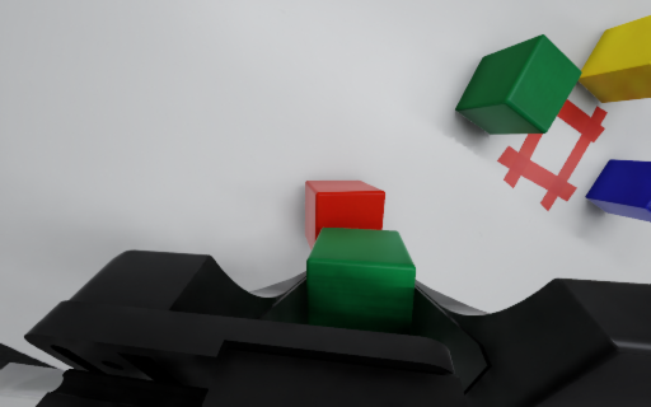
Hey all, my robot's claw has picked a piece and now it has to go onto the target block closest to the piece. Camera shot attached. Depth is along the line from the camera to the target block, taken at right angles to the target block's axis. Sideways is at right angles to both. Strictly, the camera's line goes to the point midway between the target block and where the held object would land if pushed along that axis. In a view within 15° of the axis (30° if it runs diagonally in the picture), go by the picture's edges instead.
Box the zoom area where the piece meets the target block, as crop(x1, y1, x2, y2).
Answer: crop(310, 160, 500, 350)
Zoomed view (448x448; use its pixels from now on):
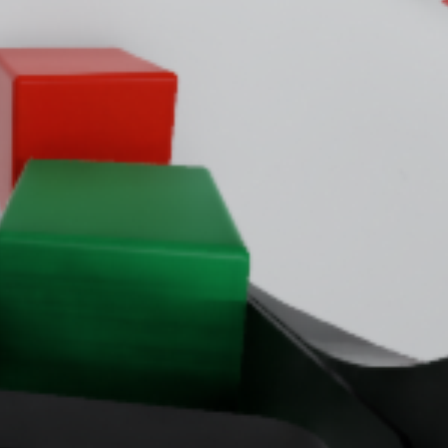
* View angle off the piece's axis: 26 degrees
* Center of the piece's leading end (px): [113, 243]
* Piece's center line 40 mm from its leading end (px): [113, 327]
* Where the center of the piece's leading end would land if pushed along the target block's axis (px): [100, 225]
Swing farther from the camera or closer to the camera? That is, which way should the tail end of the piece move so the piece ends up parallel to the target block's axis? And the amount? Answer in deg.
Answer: Farther, 15 degrees
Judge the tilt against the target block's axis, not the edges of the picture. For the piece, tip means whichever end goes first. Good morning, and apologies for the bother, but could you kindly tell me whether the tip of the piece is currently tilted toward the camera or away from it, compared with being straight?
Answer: Away
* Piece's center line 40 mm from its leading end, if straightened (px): [177, 333]
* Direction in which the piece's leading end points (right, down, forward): [0.13, -0.21, 0.97]
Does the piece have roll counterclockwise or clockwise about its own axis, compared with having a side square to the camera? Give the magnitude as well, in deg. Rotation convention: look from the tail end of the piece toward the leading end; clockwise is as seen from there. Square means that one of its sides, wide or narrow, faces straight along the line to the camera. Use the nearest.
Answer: Clockwise, 2 degrees
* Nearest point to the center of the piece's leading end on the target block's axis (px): [109, 173]
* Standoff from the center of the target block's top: 11.5 mm
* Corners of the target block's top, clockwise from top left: [14, 78], [180, 74], [166, 228], [12, 242]
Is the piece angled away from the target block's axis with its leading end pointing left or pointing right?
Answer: Right
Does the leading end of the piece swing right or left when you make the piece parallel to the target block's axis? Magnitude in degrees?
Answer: Left, 15 degrees
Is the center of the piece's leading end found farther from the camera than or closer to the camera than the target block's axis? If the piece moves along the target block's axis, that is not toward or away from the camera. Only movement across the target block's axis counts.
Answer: Farther
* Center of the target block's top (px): [96, 158]
